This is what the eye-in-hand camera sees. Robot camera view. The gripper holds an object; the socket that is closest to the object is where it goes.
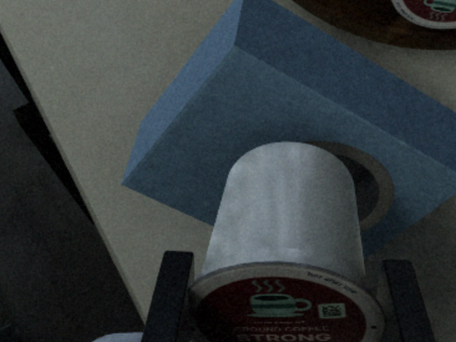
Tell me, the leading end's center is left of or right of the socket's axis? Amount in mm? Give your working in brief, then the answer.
Leading end at [290, 183], socket at [318, 194]
Gap along the axis ≈ 15.7 mm
Pushed straight in, it lands at [293, 144]
Its miss has a component of 27.4 px left
Scale that way ≈ 3.16 px/mm
Offset = 27.4 / 3.16 = 8.7 mm
Final answer: 8.7 mm left
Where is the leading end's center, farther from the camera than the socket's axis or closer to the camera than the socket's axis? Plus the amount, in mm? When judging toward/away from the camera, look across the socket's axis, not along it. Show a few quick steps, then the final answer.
Leading end at [290, 183], socket at [318, 194]
Gap along the axis ≈ 15.7 mm
Pushed straight in, it lands at [293, 144]
Its miss has a component of 48.4 px closer to the camera
Scale that way ≈ 2.14 px/mm
Offset = 48.4 / 2.14 = 22.6 mm
Final answer: 22.6 mm closer
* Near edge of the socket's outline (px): [321, 151]
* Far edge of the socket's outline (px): [315, 231]
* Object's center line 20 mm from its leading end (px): [286, 240]
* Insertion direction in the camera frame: [0.06, -0.68, 0.73]
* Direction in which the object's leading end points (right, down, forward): [0.06, -0.69, 0.72]
